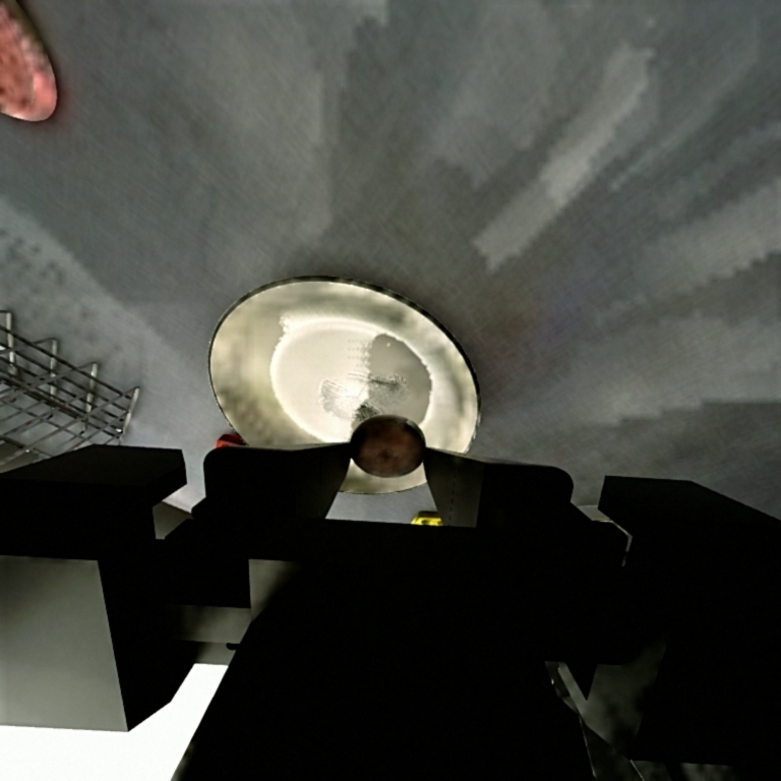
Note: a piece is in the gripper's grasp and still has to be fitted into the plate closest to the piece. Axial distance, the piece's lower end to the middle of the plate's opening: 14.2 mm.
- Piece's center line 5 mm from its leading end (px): [387, 448]
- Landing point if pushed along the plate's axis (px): [390, 427]
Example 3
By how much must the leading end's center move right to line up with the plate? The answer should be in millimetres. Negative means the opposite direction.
-32
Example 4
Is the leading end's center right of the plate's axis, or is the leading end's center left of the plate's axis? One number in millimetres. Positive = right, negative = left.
32
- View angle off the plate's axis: 45 degrees
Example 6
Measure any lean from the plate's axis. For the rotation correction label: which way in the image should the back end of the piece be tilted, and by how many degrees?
Left, 2°
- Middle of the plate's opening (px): [342, 419]
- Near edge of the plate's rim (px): [366, 287]
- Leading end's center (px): [388, 443]
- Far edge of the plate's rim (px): [330, 489]
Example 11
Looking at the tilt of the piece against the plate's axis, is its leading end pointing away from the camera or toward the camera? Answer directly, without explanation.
Away
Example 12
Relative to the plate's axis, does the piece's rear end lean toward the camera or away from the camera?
Toward
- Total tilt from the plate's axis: 9 degrees
